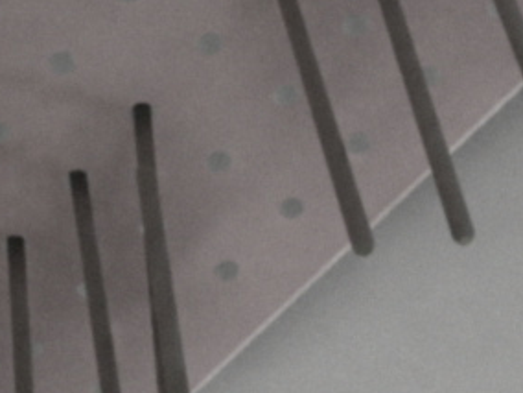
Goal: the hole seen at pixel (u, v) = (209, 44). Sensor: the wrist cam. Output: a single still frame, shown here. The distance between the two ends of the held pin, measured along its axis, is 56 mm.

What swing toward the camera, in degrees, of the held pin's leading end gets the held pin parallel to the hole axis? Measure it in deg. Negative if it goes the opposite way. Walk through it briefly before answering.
Leading end at (144, 166)
20 mm back along its center line: (170, 341)
If it were straight, that would be at (167, 327)
The difference has a component of 14.2 px away from the camera
At about 9.42 px/mm, that's 14.2 / 9.42 = 1.5 mm
Its back end leans asin(1.5 / 20) = 4° that way, so its leading end points toward the camera
Answer: -4

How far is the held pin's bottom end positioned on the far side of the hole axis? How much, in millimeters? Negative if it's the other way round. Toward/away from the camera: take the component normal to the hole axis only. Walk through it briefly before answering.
Leading end at (144, 166), hole at (209, 44)
Gap along the axis ≈ 18.5 mm
Pushed straight in, it lands at (126, 41)
Its miss has a component of 16.1 px toward the camera
Scale that way ≈ 8.82 px/mm
Offset = 16.1 / 8.82 = 1.8 mm
Answer: -1.8
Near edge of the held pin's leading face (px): (143, 159)
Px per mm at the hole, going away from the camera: 8.8
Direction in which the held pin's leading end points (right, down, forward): [-0.15, -0.65, 0.75]
